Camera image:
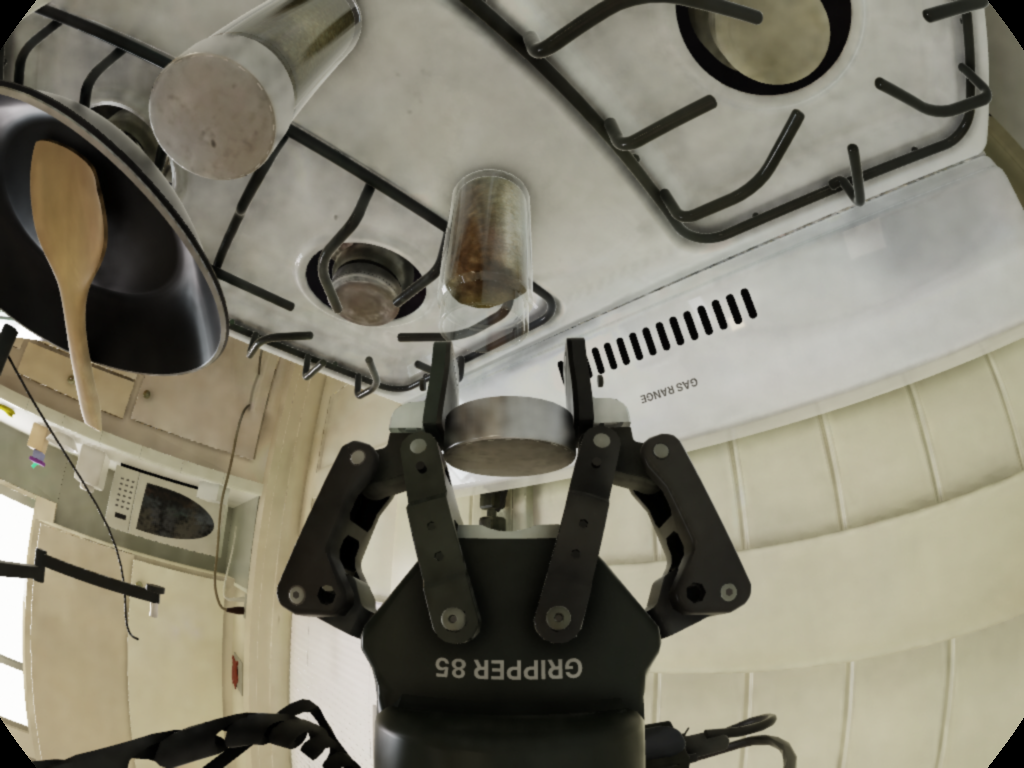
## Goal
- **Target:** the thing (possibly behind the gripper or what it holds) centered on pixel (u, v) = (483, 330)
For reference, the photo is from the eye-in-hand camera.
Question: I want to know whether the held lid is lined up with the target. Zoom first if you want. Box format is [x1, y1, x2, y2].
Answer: [360, 180, 640, 460]
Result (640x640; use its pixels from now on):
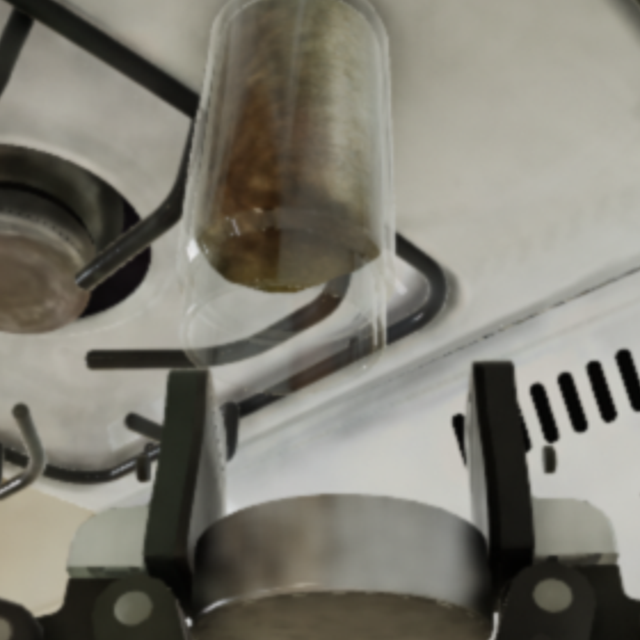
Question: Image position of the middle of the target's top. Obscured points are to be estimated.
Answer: (282, 343)
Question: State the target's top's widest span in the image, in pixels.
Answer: 209 px
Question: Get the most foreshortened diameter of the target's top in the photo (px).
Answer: 115 px
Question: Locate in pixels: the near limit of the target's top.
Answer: (281, 279)
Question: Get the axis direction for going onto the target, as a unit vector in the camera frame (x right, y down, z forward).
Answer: [0.00, -0.90, 0.44]
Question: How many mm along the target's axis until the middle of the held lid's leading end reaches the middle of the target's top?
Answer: 47.2 mm
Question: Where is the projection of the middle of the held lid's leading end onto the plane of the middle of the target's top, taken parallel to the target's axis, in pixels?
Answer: (343, 301)
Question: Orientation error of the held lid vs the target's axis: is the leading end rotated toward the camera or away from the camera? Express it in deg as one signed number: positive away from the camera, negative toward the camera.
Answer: 1
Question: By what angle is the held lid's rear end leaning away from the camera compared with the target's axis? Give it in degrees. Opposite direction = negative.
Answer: -1
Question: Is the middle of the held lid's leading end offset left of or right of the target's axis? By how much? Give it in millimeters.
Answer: right, 10.9 mm
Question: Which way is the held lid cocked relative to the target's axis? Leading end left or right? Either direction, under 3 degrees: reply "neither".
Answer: neither
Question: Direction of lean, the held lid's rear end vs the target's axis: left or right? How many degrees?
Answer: right, 1 degree
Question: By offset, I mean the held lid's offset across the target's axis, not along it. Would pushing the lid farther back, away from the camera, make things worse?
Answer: No
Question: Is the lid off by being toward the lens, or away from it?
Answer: Toward the lens, 13.8 mm.
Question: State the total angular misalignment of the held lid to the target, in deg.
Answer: 1 degree
